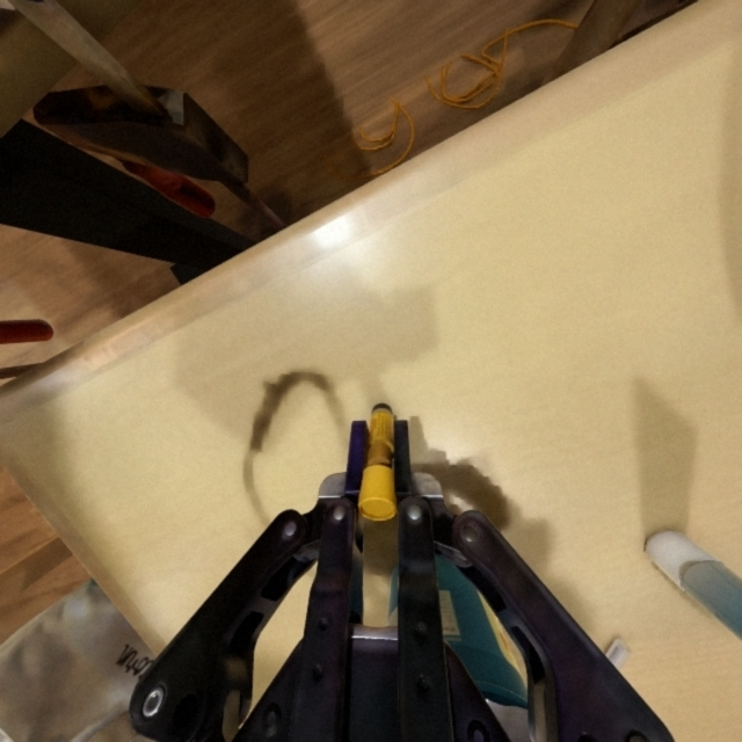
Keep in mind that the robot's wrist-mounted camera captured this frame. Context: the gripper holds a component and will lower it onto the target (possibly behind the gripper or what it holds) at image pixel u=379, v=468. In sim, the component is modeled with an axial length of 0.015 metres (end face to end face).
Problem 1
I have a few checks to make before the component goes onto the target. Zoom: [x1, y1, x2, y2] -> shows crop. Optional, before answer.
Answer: [310, 420, 430, 540]
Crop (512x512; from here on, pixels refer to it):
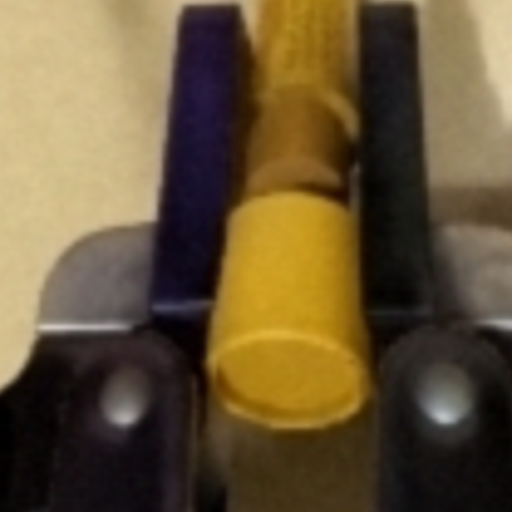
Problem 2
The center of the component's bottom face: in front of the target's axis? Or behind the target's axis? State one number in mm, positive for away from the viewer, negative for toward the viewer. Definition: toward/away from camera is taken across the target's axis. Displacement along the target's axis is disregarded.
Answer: +1.7
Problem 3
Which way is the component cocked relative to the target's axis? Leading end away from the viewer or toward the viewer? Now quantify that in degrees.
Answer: Toward, 18.2°
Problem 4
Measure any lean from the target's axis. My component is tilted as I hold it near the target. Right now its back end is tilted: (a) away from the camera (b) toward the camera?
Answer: a
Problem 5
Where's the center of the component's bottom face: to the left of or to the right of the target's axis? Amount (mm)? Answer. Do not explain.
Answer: Right, 0.1 mm
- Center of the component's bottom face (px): (295, 239)
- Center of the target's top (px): (295, 205)
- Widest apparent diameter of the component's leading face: 148 px
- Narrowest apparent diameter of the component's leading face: 94 px
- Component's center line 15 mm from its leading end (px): (287, 380)
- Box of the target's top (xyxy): [241, 156, 350, 253]
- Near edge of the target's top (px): (298, 156)
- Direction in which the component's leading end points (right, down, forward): [0.07, -0.52, 0.85]
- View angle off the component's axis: 53.4°
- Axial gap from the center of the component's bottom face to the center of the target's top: 3.5 mm
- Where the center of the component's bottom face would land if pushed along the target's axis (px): (296, 219)
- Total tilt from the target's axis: 18.2°
